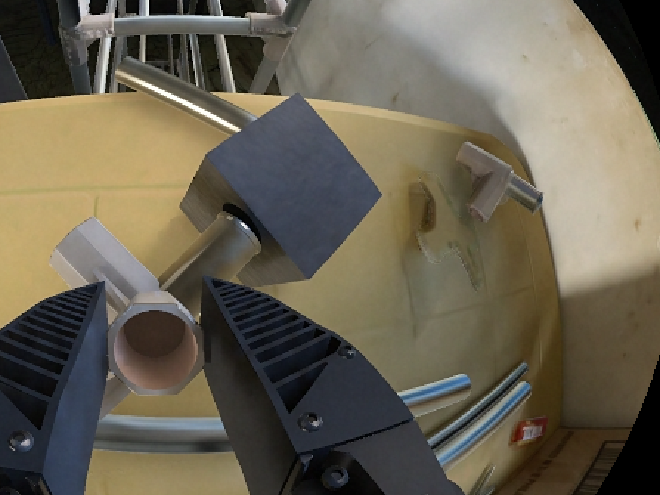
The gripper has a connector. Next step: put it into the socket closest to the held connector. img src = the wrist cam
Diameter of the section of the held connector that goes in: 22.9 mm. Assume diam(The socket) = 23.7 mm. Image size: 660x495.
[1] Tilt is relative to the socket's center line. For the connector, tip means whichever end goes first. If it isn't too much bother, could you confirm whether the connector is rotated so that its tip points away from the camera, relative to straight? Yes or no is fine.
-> No

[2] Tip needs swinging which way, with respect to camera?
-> Away from the camera.

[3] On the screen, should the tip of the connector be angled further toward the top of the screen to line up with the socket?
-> No

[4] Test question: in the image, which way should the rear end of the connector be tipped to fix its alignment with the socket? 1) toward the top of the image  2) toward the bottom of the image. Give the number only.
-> 1

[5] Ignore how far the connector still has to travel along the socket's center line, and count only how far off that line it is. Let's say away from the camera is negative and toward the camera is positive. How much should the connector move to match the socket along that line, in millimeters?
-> -8.4 mm
